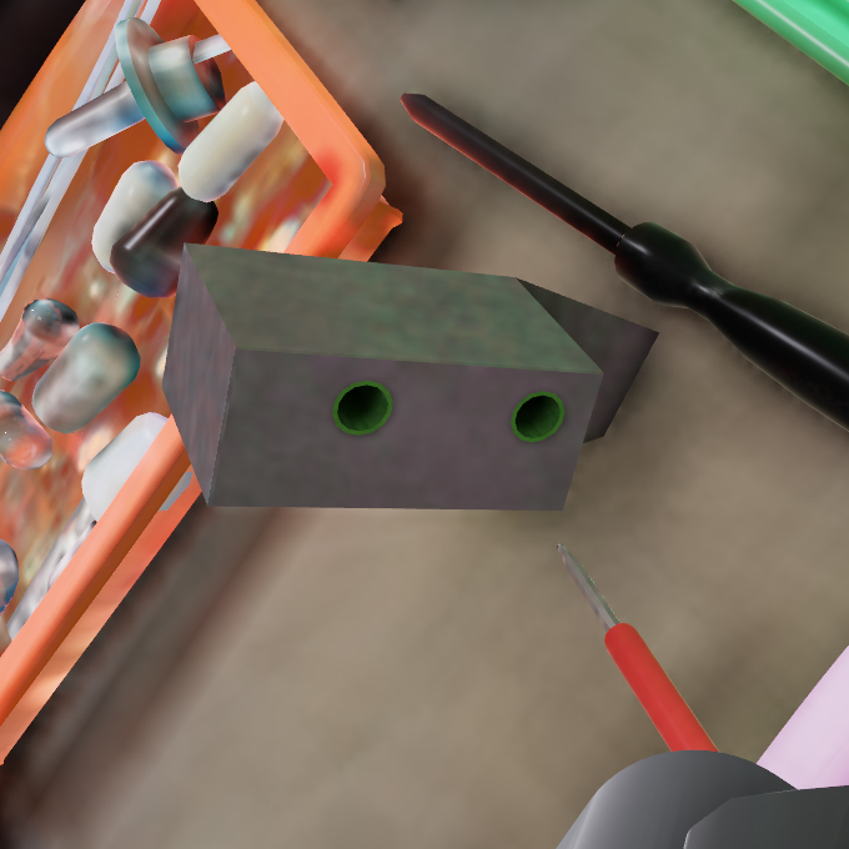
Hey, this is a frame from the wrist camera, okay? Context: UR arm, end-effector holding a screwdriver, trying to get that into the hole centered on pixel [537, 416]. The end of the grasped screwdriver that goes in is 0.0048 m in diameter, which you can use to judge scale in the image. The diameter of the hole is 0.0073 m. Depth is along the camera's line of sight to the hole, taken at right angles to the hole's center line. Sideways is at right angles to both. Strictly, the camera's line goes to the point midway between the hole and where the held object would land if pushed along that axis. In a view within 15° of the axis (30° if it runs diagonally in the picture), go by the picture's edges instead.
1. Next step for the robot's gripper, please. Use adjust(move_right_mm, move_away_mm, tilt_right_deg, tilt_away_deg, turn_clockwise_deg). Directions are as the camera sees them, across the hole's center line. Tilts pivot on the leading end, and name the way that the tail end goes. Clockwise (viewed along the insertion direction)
adjust(8.9, -8.3, 2, 2, 0)
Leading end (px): x=560, y=546
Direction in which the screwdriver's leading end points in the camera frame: [-0.38, -0.49, 0.78]
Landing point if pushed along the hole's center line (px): x=517, y=486
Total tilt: 2 degrees
